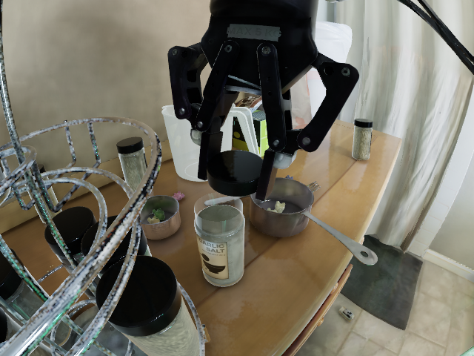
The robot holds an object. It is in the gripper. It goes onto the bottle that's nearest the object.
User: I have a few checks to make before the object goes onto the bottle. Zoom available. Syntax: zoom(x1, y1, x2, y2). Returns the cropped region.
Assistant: zoom(190, 110, 330, 250)
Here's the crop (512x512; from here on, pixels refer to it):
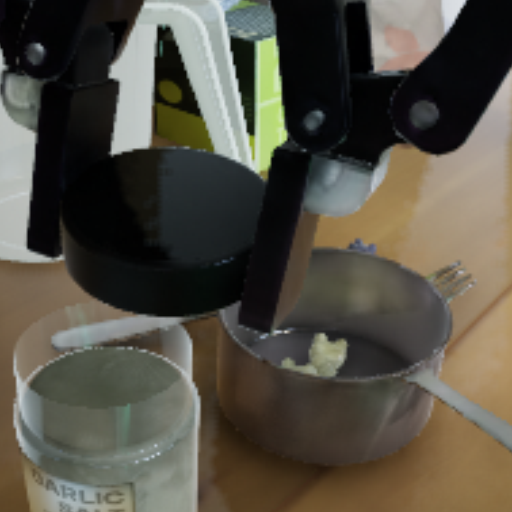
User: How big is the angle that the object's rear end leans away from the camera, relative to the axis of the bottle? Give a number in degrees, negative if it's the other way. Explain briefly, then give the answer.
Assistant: Leading end at (168, 247)
10 mm back along its center line: (169, 208)
If it were straight, that would be at (167, 205)
The difference has a component of 2.9 px nearer to the camera
At about 2.18 px/mm, that's 2.9 / 2.18 = 1.3 mm
Its rear end leans asin(1.3 / 10) = 7° that way, so its leading end points further from the camera
Final answer: -7
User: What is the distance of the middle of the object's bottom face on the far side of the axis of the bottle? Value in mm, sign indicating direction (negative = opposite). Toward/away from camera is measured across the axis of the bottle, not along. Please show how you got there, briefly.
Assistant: Leading end at (168, 247), bottle at (105, 394)
Gap along the axis ≈ 36.0 mm
Pushed straight on, it lands at (170, 380)
Its miss has a component of 11.6 px further from the camera
Scale that way ≈ 2.68 px/mm
Offset = 11.6 / 2.68 = 4.3 mm
Final answer: 4.3
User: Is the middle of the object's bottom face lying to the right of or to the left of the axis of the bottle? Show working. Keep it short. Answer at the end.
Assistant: Leading end at (168, 247), bottle at (105, 394)
Gap along the axis ≈ 36.0 mm
Pushed straight on, it lands at (170, 380)
Its miss has a component of 65.0 px to the right
Scale that way ≈ 4.27 px/mm
Offset = 65.0 / 4.27 = 15.2 mm
Final answer: right
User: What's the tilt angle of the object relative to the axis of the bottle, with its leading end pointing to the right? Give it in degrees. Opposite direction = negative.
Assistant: -1
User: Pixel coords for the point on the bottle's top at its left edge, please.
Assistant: (25, 396)
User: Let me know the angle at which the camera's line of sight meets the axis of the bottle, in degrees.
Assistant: 51°
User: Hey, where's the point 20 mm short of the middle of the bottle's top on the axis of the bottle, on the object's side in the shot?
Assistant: (100, 323)
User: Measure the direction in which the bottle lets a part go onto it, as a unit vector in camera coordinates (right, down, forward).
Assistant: [0.01, 0.87, 0.49]
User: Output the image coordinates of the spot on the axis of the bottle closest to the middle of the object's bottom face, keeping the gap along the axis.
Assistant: (96, 260)
